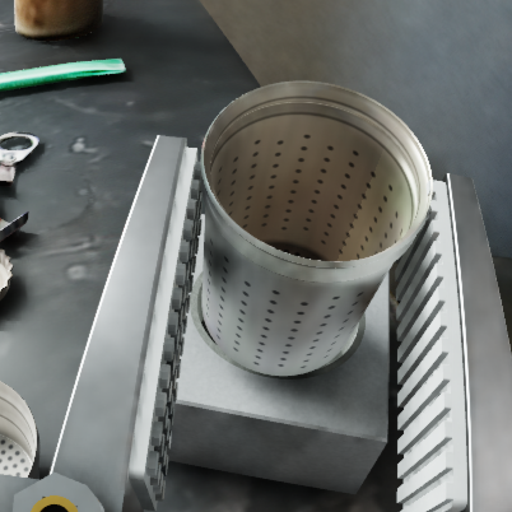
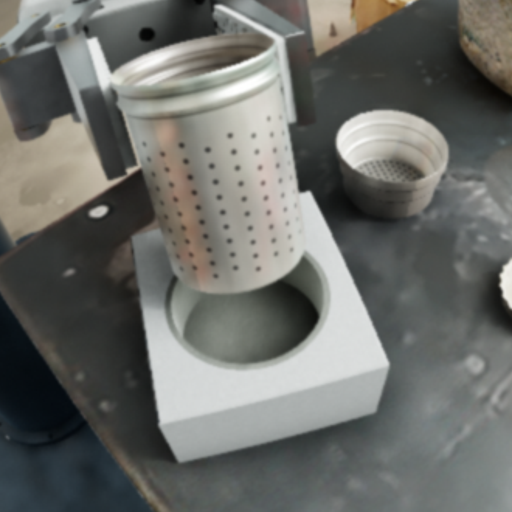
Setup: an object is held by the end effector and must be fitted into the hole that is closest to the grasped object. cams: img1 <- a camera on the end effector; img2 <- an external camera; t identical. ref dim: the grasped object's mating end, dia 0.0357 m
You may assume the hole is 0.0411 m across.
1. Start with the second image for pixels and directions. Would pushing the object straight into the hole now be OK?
No. Tilt the object's rear end 3° right and 16° toward the camera, pivoting on its leading end. Shift the object 7.7 mm toward the camera. Then push it straight in.
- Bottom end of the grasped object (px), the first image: (278, 306)
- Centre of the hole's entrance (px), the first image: (279, 306)
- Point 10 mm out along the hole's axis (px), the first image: (285, 278)
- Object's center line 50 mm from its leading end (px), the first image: (317, 175)
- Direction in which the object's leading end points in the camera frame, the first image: [-0.08, 0.32, 0.94]
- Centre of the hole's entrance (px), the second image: (246, 296)
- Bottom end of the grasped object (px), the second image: (239, 254)
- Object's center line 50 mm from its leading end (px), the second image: (195, 72)
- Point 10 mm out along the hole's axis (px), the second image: (243, 273)
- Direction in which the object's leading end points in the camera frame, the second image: [0.27, 0.79, 0.54]
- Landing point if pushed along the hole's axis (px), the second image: (242, 274)
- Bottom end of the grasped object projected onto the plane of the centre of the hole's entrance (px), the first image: (273, 328)
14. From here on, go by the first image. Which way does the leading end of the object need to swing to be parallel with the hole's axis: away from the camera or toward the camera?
Toward
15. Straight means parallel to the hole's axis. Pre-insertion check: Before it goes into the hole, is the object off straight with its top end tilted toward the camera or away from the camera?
Its top end is tilted 16° toward the camera.
